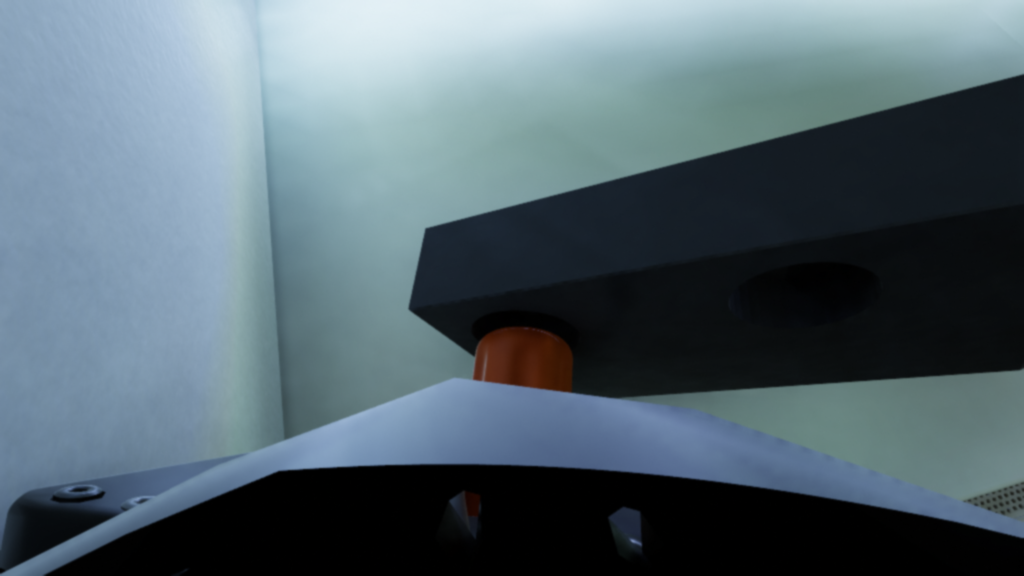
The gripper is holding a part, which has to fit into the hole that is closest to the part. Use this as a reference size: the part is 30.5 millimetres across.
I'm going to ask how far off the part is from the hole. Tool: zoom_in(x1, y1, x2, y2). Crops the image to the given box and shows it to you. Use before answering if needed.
zoom_in(440, 220, 640, 420)
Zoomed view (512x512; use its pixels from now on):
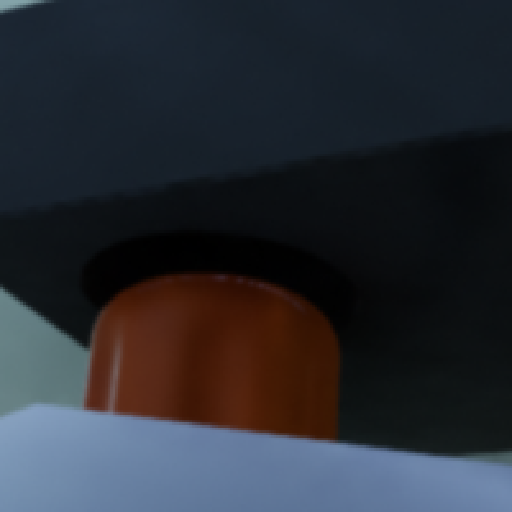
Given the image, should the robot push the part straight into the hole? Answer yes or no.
Yes. It's lined up and straight, so guide it straight in.
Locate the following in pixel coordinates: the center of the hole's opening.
x=219, y=295
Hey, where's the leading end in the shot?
x=218, y=313
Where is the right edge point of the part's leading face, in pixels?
x=328, y=322
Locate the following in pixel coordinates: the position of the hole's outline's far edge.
x=214, y=348
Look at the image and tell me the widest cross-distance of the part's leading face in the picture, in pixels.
221 px
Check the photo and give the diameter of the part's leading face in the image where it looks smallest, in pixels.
90 px
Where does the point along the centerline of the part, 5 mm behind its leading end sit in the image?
x=215, y=350
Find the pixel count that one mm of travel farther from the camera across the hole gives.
3.3
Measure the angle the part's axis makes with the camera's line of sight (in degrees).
66°
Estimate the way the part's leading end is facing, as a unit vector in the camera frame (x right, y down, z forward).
[0.09, -0.87, 0.49]
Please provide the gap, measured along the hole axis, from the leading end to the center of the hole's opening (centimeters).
0.22 cm
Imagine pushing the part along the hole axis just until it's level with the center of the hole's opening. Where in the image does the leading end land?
x=219, y=297
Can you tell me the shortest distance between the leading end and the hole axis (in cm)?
0.05 cm
